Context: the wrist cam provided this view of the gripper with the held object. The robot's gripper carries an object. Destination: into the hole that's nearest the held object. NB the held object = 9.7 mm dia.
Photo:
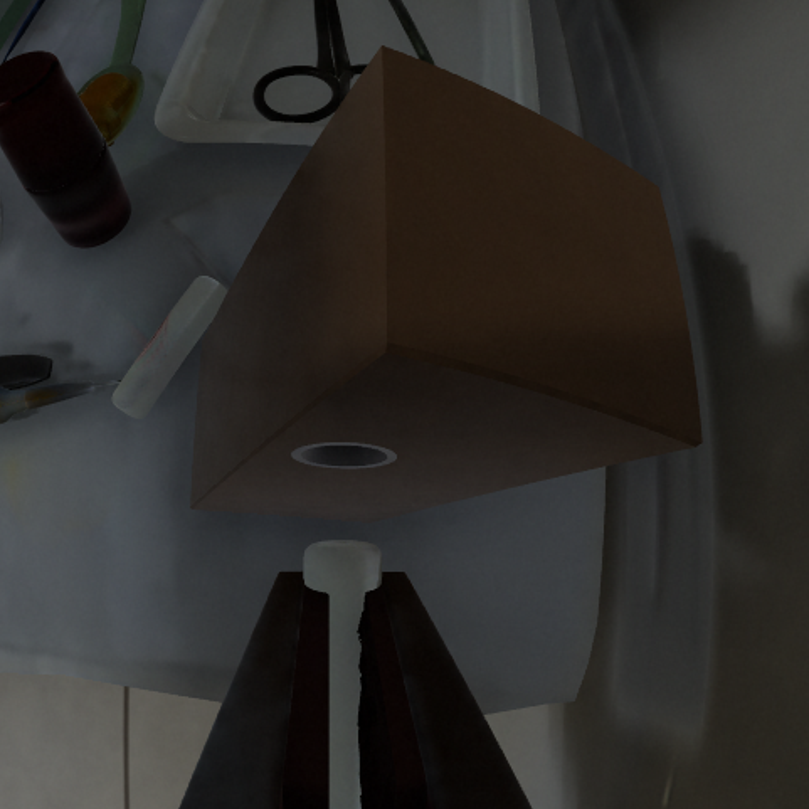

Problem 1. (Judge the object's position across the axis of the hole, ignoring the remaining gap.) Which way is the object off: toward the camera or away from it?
Toward the camera, 2 mm.
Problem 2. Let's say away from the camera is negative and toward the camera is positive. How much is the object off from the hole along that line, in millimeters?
+2 mm
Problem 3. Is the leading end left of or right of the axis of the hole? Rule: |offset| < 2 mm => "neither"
neither
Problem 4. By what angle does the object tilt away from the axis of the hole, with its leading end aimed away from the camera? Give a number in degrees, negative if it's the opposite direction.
-12.1
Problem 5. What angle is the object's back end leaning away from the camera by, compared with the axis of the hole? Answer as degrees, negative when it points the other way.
12.1
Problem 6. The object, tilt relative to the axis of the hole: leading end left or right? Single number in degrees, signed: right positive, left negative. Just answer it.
-0.9
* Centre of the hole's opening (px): x=344, y=456
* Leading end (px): x=343, y=542
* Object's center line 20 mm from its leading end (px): x=341, y=695
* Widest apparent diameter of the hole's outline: 87 px
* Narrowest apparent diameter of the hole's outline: 21 px
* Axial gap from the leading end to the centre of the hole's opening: 11 mm
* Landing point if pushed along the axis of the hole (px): x=345, y=452
